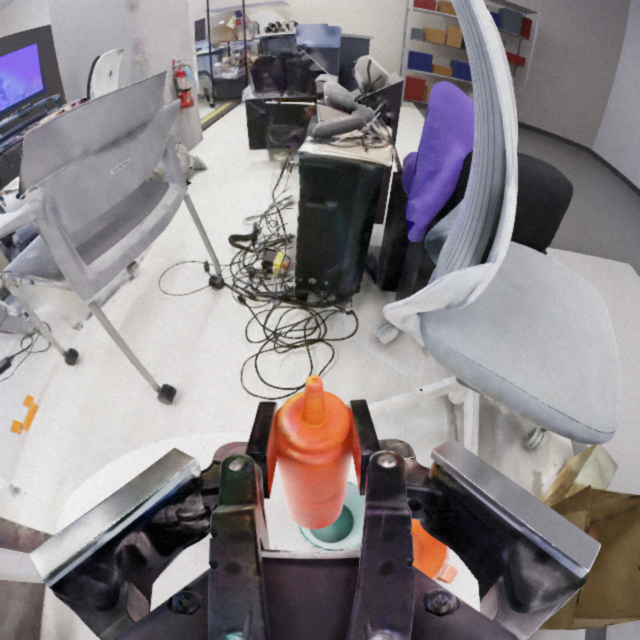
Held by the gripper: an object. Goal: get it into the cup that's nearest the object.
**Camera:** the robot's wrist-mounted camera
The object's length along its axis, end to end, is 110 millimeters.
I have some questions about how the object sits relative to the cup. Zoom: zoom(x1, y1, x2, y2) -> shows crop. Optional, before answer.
zoom(160, 380, 400, 620)
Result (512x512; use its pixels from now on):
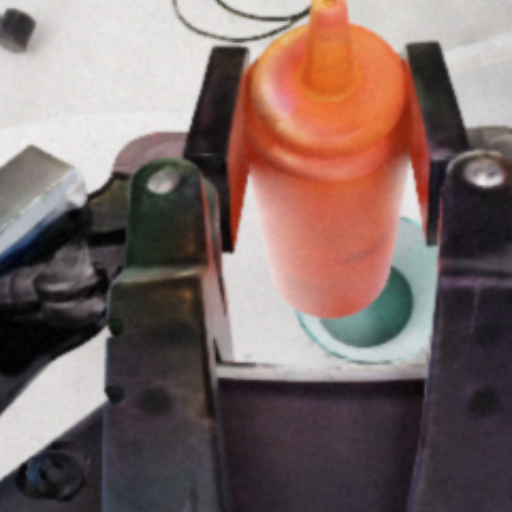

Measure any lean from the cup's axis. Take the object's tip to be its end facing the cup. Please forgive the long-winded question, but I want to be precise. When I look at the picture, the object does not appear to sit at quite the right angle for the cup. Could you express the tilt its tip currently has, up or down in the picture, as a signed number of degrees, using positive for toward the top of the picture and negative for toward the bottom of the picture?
-10°

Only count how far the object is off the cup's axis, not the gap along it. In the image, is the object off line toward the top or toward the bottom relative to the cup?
Toward the top

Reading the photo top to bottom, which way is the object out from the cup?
Toward the top

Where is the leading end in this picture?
(329, 264)

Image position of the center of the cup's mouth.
(375, 287)

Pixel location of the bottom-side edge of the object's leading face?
(329, 319)

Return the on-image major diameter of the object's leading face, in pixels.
119 px

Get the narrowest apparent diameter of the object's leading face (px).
107 px

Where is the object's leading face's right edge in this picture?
(389, 263)

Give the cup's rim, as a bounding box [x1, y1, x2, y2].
[295, 215, 455, 361]

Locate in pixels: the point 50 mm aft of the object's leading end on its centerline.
(333, 198)

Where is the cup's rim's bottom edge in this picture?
(376, 363)

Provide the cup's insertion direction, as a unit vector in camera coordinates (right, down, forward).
[-0.02, 0.65, 0.76]

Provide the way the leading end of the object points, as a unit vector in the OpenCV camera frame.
[-0.03, 0.77, 0.64]

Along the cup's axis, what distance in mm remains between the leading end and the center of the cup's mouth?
Hard to tell from nearly end-on: roughly 0 to 15 mm. A side view would settle it.

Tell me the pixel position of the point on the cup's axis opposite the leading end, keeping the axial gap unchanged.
(376, 286)

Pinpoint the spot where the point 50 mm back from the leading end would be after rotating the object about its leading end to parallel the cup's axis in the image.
(330, 233)
